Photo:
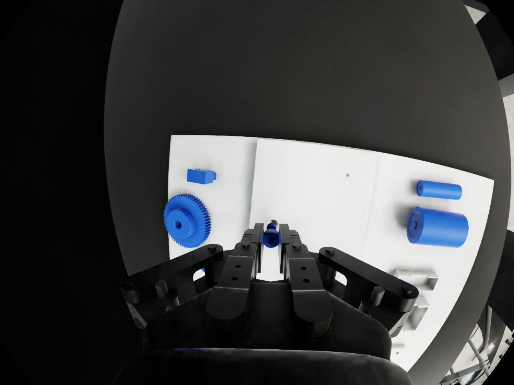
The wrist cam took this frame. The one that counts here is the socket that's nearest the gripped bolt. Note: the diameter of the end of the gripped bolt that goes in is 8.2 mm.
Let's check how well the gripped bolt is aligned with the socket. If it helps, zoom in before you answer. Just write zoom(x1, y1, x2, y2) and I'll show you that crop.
zoom(210, 170, 310, 270)
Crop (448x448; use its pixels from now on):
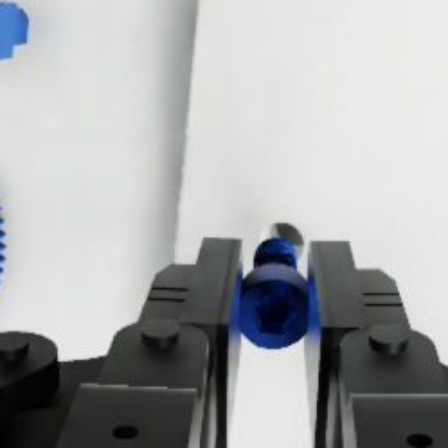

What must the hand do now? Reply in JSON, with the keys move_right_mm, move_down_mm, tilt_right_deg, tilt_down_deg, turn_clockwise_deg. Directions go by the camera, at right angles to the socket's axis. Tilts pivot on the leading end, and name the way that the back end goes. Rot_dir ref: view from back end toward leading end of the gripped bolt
{"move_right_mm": -0.8, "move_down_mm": 0.0, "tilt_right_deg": -13, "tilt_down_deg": -2, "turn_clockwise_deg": 0}
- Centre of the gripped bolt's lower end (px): (275, 256)
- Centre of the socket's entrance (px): (281, 244)
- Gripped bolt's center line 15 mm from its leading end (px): (274, 285)
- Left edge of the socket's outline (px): (259, 242)
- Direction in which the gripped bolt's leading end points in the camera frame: [0.08, -0.18, 0.98]
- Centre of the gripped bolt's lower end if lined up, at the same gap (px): (271, 256)
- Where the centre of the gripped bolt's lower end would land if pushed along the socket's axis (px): (285, 244)
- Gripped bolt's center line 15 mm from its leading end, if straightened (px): (255, 281)
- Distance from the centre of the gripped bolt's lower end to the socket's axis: 0.8 mm
